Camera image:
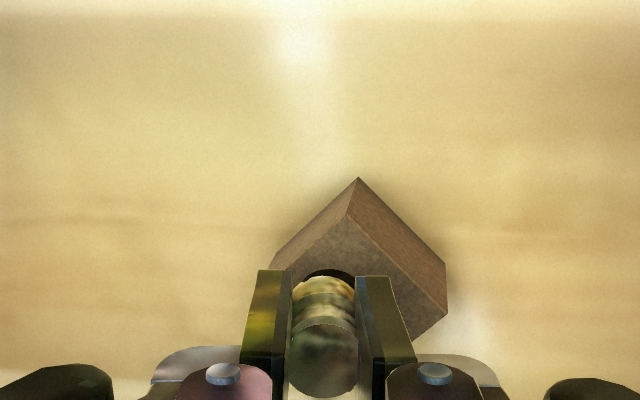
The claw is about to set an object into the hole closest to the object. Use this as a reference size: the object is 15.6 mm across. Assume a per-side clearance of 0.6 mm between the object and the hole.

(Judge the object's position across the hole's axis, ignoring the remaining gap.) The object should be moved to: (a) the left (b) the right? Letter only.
b
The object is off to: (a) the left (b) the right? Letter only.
a
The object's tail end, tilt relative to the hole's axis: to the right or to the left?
Right
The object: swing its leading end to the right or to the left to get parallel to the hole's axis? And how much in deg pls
Right, 8 degrees
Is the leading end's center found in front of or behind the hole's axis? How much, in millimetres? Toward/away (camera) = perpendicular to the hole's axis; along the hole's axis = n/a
In front, 4.9 mm
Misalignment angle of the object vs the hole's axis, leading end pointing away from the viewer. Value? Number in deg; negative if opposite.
4
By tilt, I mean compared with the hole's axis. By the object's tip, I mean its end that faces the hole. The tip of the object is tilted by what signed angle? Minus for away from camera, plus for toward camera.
-4°
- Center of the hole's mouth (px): (331, 303)
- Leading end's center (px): (322, 308)
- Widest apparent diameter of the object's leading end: 75 px
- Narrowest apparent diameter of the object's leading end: 69 px
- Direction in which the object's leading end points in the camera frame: [-0.01, -0.28, 0.96]
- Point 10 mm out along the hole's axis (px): (325, 325)
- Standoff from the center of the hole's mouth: 12.4 mm
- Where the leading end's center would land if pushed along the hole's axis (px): (331, 282)
